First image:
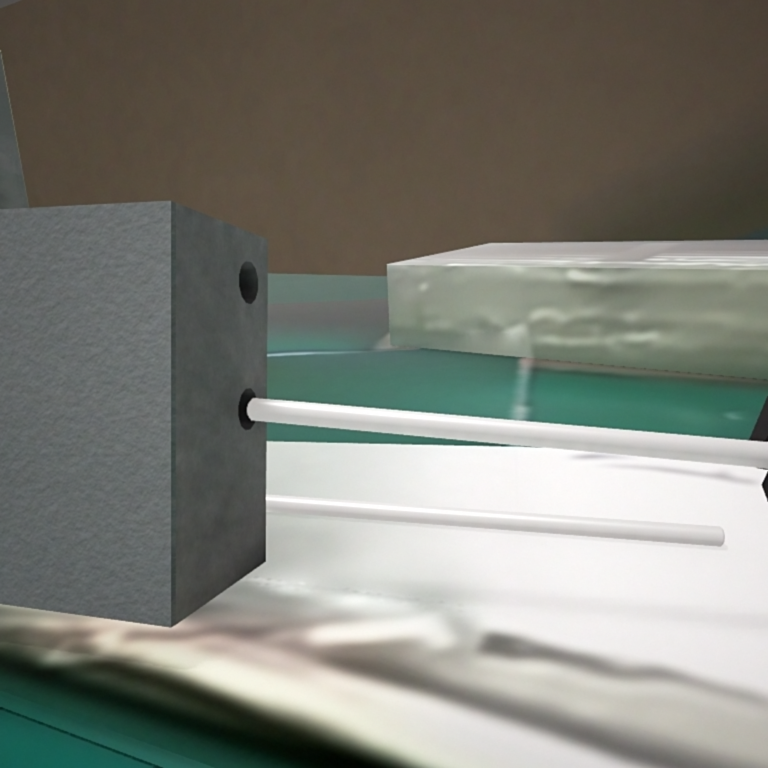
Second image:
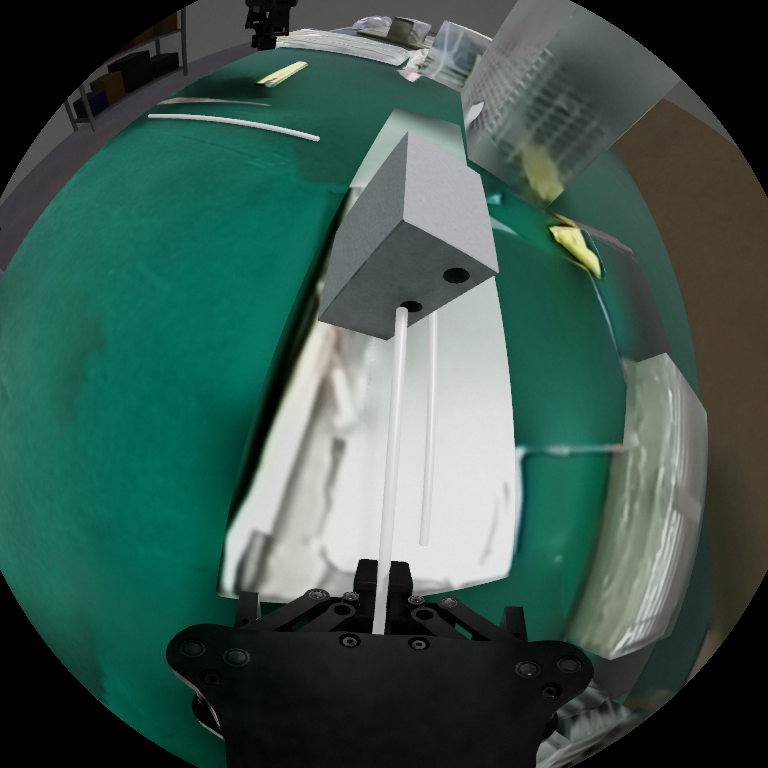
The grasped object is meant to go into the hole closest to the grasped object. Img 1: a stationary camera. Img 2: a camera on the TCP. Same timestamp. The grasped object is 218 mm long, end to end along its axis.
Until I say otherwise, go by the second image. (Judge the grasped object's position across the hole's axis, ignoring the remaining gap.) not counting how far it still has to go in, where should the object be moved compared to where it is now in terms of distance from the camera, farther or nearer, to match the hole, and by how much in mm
farther, 3 mm

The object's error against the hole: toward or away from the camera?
Toward

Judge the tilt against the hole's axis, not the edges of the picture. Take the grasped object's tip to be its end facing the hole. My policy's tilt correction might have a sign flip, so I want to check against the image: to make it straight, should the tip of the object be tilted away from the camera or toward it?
The tip should be tilted away from the camera.

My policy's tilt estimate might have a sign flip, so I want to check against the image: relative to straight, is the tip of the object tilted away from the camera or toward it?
The tip is tilted toward the camera.

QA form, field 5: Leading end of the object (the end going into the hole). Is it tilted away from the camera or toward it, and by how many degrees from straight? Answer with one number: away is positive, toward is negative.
-3°

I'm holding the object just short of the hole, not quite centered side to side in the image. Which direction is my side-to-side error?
Leftward.

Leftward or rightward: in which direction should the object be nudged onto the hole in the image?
Rightward
